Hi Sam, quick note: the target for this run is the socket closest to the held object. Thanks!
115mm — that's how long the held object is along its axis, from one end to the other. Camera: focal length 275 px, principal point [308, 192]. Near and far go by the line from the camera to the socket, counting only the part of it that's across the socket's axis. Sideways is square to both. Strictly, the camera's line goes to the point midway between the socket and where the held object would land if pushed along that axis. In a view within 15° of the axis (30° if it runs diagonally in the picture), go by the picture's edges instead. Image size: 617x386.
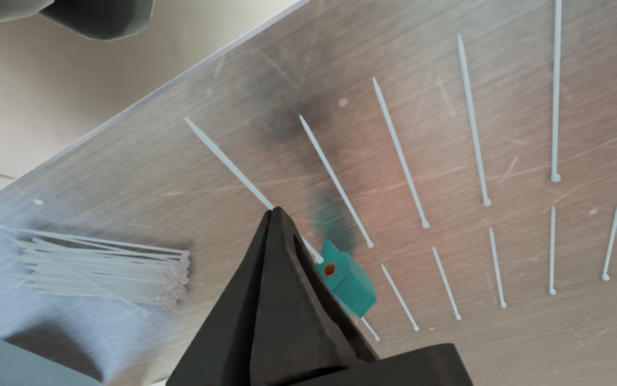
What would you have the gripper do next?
Tilt the held object's back end 16 degrees farther from the camera, pivoting on its leading end. Shift the held object 3.4 mm farther from the camera. Then push it straight in.
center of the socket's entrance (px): [329, 269]
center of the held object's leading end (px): [321, 261]
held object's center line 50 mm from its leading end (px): [282, 221]
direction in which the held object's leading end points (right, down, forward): [0.41, 0.57, 0.71]
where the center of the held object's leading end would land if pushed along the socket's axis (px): [332, 272]
